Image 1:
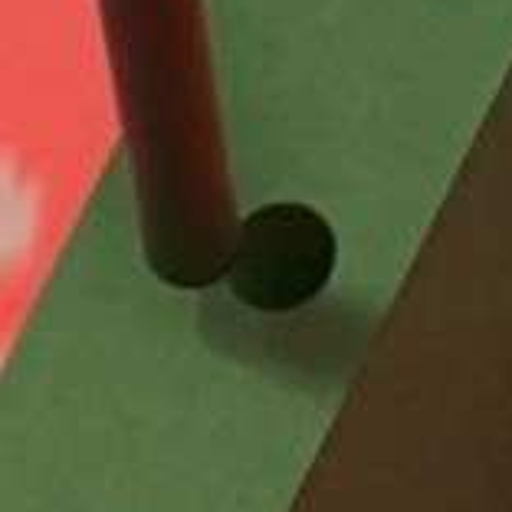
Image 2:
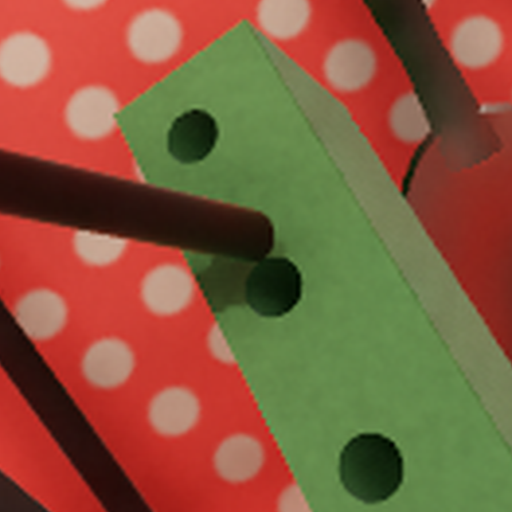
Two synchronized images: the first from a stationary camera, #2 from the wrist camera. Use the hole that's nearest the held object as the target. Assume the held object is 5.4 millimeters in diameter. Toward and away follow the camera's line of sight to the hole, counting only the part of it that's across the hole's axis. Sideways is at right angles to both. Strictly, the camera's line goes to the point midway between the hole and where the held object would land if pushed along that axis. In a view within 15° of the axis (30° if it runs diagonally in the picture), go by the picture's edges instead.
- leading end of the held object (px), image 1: [193, 245]
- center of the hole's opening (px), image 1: [279, 256]
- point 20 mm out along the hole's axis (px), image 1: [175, 111]
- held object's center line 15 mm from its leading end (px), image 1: [172, 125]
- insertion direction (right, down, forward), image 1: [0.32, 0.37, 0.87]
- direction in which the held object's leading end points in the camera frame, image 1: [0.12, 0.41, 0.90]
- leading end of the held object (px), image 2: [252, 236]
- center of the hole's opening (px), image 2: [273, 287]
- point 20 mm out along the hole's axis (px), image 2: [178, 224]
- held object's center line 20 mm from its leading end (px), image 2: [136, 211]
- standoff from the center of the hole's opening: 6 mm
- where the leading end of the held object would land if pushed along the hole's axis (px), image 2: [278, 254]
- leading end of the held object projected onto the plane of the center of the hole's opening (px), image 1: [223, 287]
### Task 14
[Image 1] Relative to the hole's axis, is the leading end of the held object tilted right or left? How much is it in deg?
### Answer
11.9° left
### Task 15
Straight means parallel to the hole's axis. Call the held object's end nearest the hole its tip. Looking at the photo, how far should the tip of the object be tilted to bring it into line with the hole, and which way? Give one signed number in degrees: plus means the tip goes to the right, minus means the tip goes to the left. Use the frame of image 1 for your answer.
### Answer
11.9°
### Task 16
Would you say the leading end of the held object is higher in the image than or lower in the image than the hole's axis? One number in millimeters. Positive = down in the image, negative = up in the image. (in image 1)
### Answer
1
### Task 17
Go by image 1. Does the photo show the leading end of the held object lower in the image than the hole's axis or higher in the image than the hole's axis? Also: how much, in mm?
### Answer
1 mm lower
